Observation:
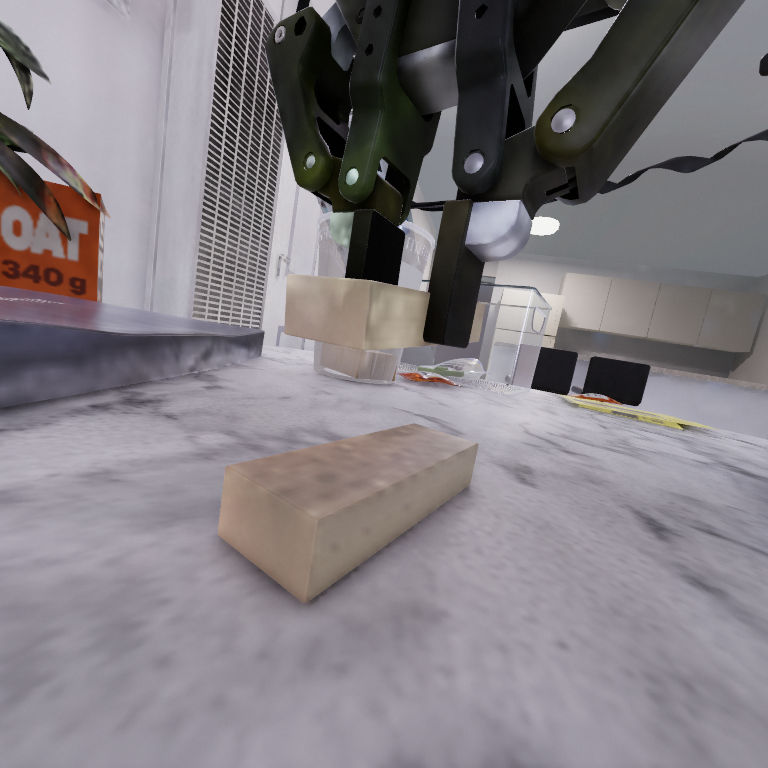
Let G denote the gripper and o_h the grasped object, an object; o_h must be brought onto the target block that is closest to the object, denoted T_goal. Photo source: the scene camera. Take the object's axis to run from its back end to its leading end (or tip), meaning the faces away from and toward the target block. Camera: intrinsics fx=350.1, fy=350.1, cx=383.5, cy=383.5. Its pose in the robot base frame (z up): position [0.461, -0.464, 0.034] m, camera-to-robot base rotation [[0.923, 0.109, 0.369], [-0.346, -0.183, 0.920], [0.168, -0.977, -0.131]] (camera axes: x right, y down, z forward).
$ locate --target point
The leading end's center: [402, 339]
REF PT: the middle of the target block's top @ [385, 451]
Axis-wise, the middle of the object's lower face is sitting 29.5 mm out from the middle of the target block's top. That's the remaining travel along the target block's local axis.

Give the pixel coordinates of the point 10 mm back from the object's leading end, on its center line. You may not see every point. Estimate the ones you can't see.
[406, 307]
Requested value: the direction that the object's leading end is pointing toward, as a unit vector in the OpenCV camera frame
[-0.11, 0.97, 0.22]
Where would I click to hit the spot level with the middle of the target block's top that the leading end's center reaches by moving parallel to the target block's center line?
[387, 427]
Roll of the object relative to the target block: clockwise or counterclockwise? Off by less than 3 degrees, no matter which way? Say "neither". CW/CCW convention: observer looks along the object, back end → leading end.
neither
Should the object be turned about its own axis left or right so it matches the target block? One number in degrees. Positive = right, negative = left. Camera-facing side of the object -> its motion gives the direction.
-1.4
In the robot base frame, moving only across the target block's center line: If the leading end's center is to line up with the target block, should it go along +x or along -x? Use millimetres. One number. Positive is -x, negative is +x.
9.0
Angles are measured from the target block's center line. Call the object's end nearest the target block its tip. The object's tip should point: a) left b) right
a
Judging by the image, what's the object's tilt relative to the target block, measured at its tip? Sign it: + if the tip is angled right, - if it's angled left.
2.7°
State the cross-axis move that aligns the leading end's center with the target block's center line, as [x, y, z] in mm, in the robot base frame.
[-9.0, -22.5, 0.0]
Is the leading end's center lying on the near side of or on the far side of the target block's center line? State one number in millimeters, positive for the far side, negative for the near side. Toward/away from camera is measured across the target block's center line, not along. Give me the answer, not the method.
24.2
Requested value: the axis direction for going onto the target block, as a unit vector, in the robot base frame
[0.00, 0.00, -1.00]
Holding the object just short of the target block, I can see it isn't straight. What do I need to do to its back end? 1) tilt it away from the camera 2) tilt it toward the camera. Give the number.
1
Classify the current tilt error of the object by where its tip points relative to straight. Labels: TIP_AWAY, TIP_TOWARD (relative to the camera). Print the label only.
TIP_AWAY
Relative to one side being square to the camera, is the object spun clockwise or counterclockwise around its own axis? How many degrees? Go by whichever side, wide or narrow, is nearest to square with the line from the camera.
clockwise, 30.0 degrees
